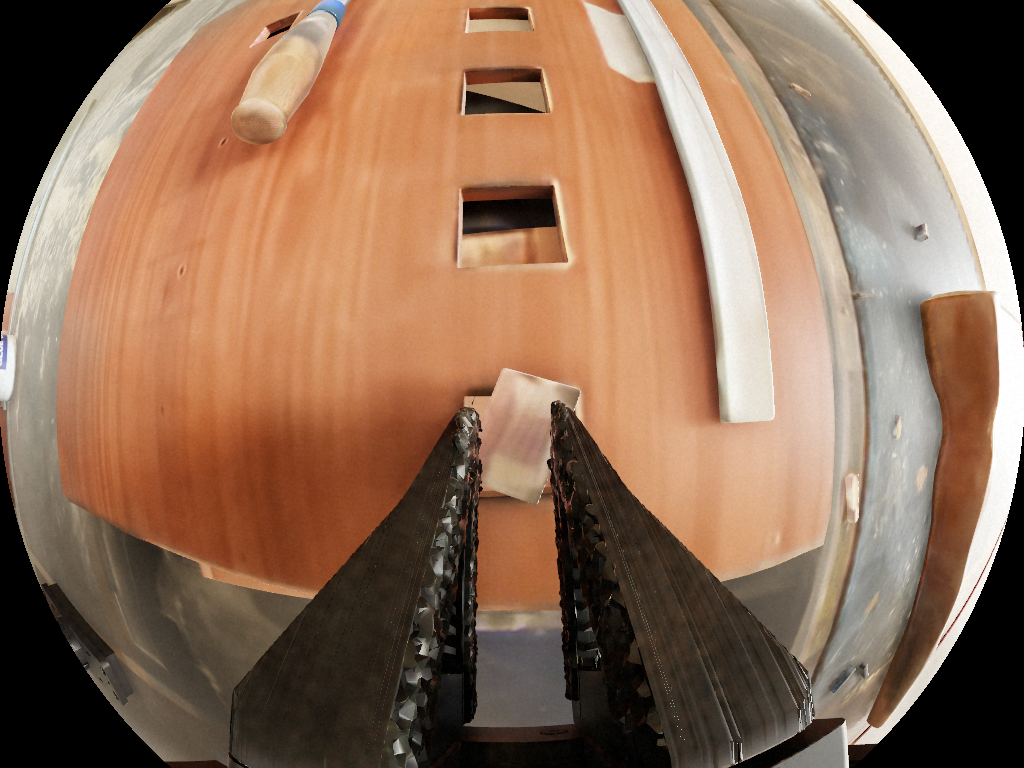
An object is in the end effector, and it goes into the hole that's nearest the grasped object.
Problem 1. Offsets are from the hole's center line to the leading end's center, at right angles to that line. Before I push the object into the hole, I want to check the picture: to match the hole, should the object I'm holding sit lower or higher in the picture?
lower

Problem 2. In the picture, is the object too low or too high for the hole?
It's too high in the picture.

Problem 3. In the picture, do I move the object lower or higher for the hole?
Move it lower in the picture.

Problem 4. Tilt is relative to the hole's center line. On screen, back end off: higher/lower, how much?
Lower, 7°

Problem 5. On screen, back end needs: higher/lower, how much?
Higher, 7°

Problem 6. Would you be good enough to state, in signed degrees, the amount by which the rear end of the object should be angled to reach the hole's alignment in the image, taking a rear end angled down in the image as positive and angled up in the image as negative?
-7°
